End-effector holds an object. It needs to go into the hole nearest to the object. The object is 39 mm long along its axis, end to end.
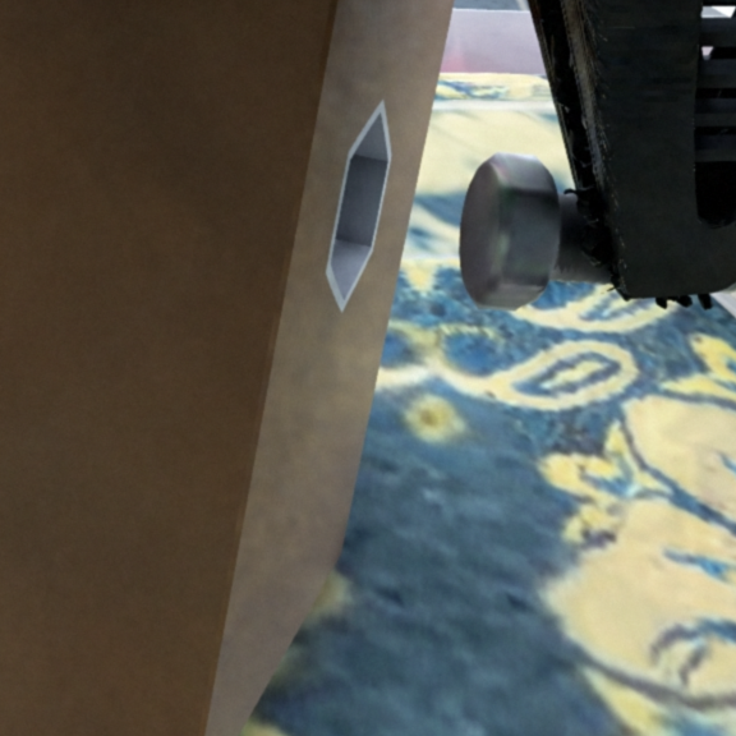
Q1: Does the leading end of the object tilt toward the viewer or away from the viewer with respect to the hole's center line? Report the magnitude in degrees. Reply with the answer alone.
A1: toward, 22°
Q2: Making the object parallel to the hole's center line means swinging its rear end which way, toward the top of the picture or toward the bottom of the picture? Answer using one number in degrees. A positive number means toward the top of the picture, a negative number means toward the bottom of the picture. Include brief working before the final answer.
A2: Leading end at (477, 230)
10 mm back along its center line: (547, 236)
If it were straight, that would be at (551, 246)
The difference has a component of 9.4 px toward the top of the picture
At about 7.38 px/mm, that's 9.4 / 7.38 = 1.3 mm
Its rear end leans asin(1.3 / 10) = 7° that way, so its leading end points toward the bottom of the picture
Answer: -7
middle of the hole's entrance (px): (362, 208)
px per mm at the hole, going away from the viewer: 1.5
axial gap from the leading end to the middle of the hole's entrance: 16.8 mm
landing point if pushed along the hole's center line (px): (359, 205)
